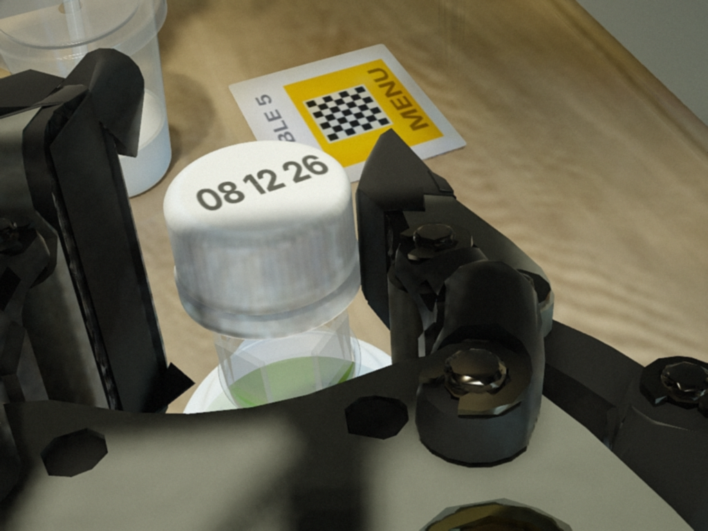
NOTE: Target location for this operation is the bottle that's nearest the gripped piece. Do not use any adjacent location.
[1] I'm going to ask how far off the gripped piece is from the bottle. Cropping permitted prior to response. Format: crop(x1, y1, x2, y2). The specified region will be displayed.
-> crop(110, 140, 480, 510)
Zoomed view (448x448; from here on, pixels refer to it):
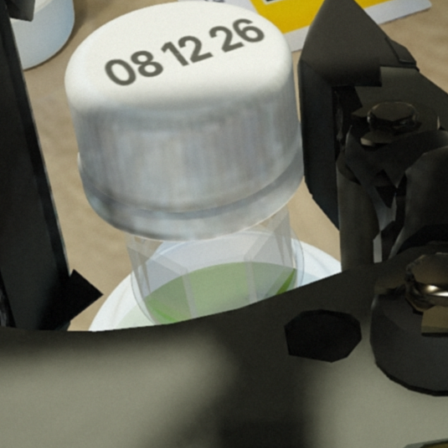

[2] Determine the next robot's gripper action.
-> Swing the gripped piece's back end 11° nearer to the camera, pivoting on its leading end. Move the gripped piece 1.7 mm further from the camera. Then guide it straight on.
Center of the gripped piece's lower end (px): [196, 173]
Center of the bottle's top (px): [202, 201]
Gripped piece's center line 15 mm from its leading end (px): [183, 90]
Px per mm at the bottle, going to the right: 6.5
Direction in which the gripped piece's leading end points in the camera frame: [0.06, 0.77, 0.63]
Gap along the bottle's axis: 9.1 mm
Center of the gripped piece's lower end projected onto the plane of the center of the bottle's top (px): [203, 210]
